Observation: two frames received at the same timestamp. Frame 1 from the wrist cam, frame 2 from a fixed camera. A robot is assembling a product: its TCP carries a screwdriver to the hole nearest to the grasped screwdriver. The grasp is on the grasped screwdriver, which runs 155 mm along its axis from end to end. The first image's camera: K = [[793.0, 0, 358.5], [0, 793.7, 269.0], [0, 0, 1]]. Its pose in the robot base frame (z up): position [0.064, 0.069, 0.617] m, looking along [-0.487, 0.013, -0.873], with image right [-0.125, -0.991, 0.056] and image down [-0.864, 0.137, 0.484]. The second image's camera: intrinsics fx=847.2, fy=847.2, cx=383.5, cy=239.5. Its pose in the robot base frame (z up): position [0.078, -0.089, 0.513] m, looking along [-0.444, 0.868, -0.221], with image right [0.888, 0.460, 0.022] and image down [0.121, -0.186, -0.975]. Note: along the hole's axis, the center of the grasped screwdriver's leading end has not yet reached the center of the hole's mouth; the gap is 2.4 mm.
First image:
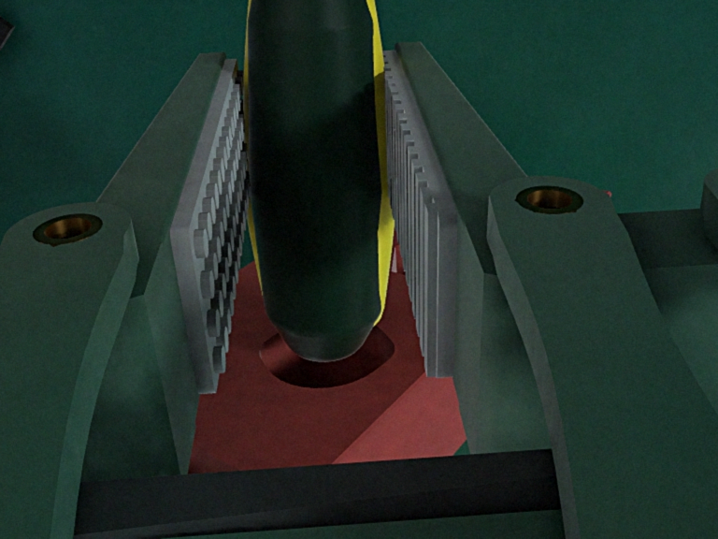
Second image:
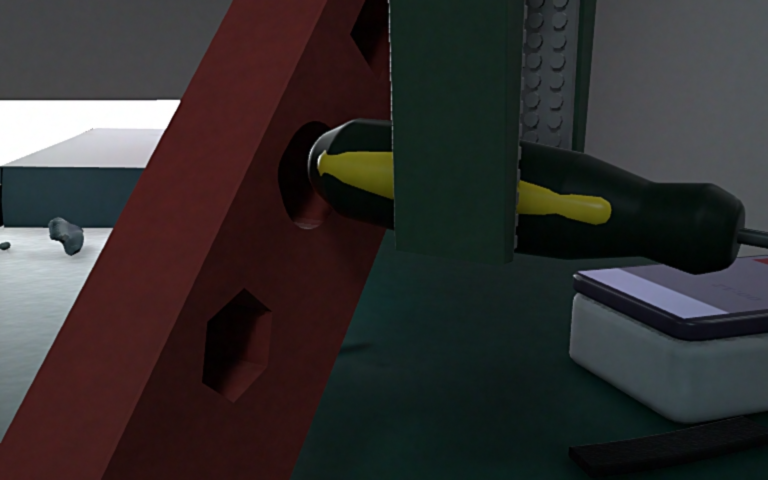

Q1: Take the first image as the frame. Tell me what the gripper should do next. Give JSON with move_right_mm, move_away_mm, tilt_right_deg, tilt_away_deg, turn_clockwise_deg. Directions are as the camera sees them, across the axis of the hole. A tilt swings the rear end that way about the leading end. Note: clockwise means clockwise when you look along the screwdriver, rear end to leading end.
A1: {"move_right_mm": 0.1, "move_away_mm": 3.2, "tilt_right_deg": -4, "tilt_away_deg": -2, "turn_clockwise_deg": 0}
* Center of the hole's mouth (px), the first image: (326, 349)
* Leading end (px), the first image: (325, 348)
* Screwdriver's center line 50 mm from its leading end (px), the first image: (316, 98)
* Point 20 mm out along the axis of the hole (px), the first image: (316, 263)
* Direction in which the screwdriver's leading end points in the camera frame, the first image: [0.01, 0.90, 0.44]
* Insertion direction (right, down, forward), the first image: [0.08, 0.87, 0.49]
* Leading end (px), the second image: (321, 162)
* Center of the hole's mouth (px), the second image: (313, 175)
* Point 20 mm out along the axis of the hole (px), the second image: (386, 183)
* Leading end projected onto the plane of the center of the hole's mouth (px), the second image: (313, 161)
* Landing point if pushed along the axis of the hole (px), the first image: (327, 358)
